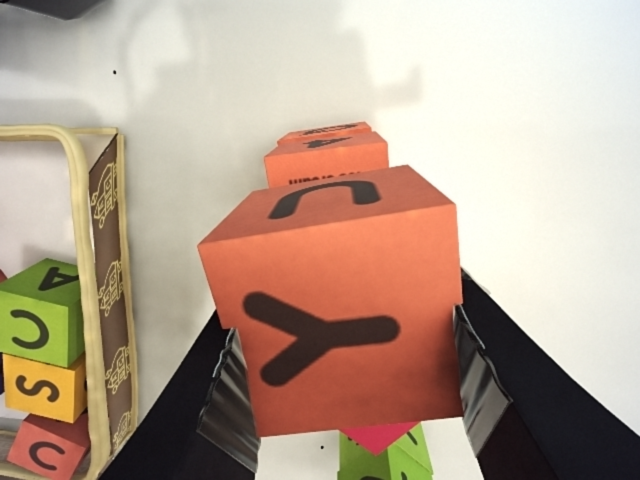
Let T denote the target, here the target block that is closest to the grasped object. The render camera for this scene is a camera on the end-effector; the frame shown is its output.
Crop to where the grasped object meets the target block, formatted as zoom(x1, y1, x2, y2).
zoom(120, 60, 430, 370)
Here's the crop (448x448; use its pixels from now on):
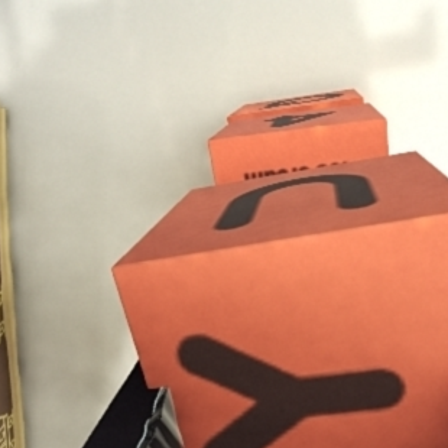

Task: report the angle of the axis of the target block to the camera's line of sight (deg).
16.2

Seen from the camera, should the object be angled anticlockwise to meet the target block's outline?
No

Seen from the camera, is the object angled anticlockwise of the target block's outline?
Yes

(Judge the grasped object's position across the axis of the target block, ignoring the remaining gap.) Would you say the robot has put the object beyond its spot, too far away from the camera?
Yes

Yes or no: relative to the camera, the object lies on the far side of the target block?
Yes

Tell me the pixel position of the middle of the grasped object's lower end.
(319,275)

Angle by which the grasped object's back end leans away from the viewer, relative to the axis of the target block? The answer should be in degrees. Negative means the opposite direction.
-1.3

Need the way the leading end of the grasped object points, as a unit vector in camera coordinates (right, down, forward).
[0.05, -0.34, 0.94]

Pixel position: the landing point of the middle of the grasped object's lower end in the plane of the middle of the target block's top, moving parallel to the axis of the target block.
(319,229)

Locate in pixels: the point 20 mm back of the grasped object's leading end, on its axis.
(320,313)

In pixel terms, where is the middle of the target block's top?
(306,216)

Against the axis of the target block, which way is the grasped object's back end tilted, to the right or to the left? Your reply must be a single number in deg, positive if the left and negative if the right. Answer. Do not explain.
-0.1

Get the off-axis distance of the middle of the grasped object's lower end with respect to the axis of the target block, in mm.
6
